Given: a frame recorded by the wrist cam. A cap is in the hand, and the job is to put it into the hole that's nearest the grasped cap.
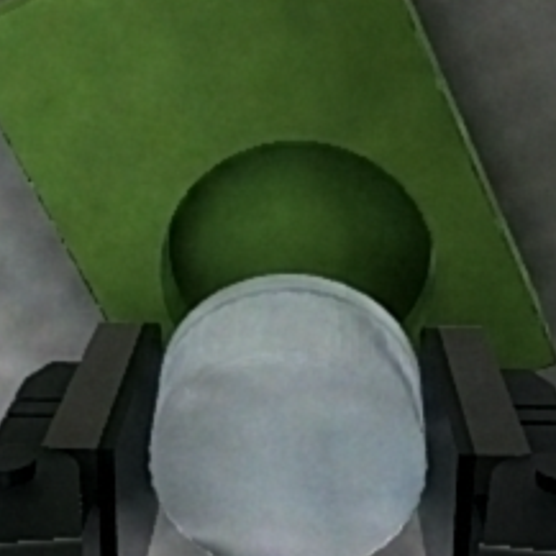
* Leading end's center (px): [290, 390]
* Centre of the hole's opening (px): [297, 275]
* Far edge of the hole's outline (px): [287, 400]
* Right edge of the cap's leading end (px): [421, 399]
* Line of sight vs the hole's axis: 22.0°
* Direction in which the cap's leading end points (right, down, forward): [0.03, -0.48, 0.88]
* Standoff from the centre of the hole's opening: 21.0 mm
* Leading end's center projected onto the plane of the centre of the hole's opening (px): [295, 317]
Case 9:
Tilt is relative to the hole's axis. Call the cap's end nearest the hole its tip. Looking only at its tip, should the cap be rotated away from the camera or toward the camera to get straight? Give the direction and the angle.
Away from the camera, 6.0°
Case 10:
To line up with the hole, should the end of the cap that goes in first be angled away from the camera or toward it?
away
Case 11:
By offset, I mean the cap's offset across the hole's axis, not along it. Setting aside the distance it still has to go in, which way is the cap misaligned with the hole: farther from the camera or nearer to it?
Farther
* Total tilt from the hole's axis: 6.1°
